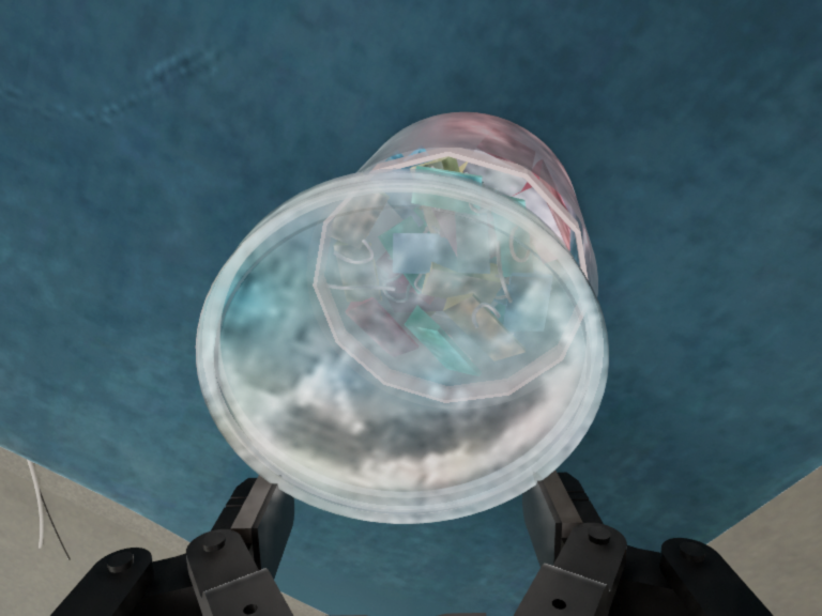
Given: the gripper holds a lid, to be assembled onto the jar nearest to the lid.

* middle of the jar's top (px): (446, 292)
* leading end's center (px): (403, 357)
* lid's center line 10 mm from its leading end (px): (402, 379)
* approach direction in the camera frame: [0.17, -0.48, 0.86]
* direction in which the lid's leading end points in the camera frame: [0.01, -0.48, 0.88]
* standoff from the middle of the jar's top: 43 mm
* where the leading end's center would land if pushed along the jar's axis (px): (426, 285)

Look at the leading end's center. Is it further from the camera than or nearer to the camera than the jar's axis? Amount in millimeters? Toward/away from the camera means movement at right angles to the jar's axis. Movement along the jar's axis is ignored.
0 mm

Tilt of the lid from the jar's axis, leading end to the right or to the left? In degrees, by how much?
9° left

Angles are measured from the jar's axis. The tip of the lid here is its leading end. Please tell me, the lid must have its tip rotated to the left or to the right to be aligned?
To the right.

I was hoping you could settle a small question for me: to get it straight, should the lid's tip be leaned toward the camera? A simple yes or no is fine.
Yes

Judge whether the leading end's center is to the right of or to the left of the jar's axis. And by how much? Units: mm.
7 mm left

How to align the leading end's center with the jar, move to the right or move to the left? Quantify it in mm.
7 mm right
